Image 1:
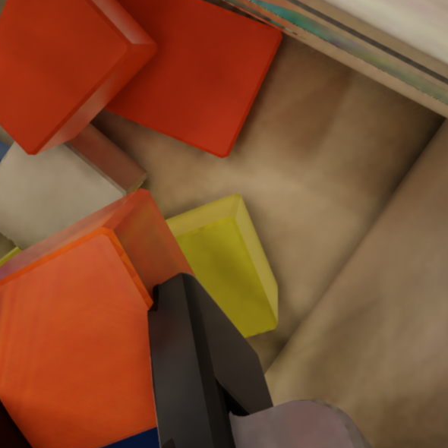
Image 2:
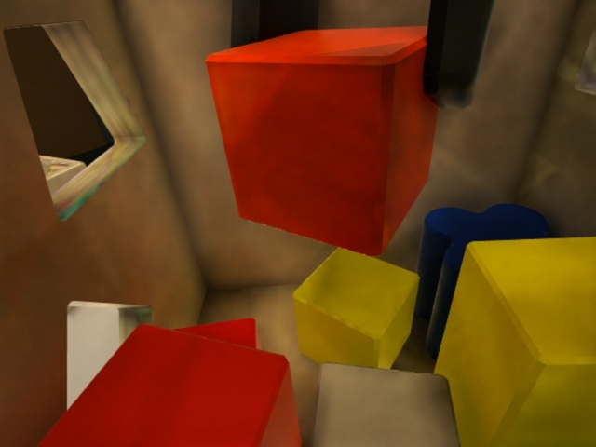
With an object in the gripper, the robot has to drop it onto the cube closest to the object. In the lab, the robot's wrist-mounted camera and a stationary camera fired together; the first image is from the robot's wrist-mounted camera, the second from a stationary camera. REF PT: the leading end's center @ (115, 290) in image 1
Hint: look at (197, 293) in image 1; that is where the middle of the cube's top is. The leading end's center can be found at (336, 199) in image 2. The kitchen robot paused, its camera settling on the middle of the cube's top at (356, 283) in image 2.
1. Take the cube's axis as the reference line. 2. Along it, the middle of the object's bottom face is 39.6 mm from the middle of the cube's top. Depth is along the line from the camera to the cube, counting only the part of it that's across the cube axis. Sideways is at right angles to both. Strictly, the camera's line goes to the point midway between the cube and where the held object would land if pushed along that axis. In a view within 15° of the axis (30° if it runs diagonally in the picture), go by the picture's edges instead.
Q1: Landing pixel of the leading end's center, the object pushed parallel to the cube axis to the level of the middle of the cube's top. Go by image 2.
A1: (338, 328)
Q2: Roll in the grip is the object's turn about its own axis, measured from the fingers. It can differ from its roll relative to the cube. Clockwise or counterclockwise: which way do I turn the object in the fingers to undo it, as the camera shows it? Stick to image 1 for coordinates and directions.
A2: counterclockwise
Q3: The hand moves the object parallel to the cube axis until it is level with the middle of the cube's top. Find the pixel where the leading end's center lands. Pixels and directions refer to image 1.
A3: (153, 233)
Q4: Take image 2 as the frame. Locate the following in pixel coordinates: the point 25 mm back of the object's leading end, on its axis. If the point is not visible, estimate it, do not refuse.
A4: (333, 62)
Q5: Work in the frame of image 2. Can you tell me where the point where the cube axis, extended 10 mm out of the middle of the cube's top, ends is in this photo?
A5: (357, 258)
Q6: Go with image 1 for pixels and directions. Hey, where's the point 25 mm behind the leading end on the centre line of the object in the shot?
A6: (77, 348)
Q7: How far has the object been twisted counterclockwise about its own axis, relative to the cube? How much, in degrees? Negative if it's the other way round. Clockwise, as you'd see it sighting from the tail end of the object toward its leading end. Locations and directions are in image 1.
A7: 6
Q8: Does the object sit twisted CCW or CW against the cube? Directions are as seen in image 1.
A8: It sits twisted 6° CCW.
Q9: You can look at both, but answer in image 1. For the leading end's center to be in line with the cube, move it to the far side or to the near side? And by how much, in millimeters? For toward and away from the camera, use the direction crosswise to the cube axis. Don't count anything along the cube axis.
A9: far side, 8.8 mm
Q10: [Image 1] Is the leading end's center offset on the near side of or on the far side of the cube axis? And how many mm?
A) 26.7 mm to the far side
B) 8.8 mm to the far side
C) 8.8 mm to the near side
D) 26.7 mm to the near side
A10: C
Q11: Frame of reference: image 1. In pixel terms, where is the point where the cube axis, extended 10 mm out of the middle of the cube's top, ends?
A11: (192, 308)
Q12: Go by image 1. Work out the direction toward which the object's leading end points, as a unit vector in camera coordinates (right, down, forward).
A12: [0.26, -0.29, 0.92]
